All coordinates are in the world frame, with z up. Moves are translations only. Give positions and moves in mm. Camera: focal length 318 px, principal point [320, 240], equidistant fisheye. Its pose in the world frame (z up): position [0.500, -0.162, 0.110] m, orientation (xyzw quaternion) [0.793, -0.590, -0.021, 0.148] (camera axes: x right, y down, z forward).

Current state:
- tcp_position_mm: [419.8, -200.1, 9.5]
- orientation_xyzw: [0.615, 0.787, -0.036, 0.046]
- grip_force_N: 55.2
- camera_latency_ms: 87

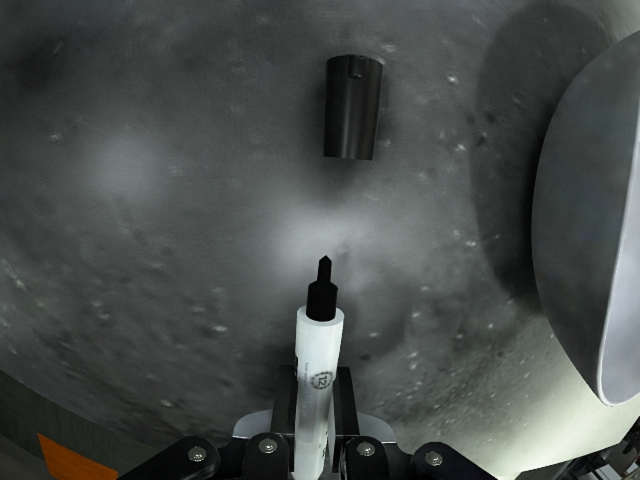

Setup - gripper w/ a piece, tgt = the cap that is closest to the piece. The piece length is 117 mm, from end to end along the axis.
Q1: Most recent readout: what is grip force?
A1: 55.2 N
